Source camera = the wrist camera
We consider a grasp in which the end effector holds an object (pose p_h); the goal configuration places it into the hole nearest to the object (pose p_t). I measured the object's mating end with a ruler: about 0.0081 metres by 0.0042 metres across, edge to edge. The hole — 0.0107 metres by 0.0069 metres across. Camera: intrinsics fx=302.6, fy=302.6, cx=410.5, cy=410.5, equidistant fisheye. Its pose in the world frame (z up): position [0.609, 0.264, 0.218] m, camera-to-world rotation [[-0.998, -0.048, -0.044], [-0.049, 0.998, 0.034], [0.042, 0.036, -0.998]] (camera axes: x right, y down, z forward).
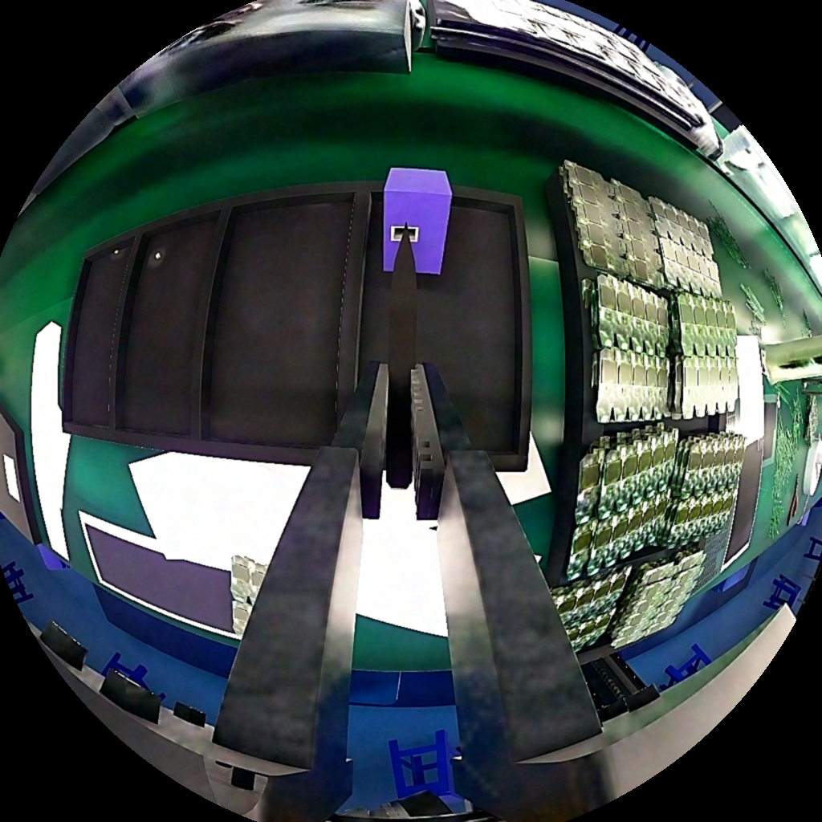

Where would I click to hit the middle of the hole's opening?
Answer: (404, 234)
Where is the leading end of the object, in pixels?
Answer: (406, 223)
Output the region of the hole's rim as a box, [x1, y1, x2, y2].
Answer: [393, 227, 415, 240]
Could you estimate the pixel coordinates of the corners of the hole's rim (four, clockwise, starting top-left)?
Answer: (393, 227), (415, 228), (414, 240), (393, 239)
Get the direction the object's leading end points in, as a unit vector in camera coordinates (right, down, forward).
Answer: [0.02, -0.91, 0.41]
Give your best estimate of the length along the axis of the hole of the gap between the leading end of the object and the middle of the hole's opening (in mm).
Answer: 3 mm
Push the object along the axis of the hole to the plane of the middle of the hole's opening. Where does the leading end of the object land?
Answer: (406, 221)
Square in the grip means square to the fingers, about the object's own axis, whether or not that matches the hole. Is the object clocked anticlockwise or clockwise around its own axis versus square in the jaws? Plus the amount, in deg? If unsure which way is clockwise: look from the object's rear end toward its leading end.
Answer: clockwise, 1°
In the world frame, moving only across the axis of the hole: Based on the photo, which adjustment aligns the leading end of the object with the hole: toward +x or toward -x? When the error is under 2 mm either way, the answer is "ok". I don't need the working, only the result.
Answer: ok
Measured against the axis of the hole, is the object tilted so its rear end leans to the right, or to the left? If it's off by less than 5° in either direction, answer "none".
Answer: none
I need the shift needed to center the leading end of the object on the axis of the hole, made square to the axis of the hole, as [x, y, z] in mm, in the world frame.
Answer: [0.5, 3.9, -6.4]
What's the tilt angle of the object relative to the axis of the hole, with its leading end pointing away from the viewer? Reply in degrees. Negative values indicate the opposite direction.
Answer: -5
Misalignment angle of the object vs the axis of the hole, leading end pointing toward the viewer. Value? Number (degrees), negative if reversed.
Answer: 5
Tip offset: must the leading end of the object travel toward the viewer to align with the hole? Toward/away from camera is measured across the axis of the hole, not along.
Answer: no
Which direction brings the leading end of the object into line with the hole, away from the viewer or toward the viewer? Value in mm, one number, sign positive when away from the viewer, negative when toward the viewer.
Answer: 7
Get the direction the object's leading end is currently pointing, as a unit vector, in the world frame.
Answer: [0.01, -0.90, -0.44]
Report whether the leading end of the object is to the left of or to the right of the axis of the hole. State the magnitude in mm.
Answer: 0 mm
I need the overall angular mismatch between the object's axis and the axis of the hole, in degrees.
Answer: 5°
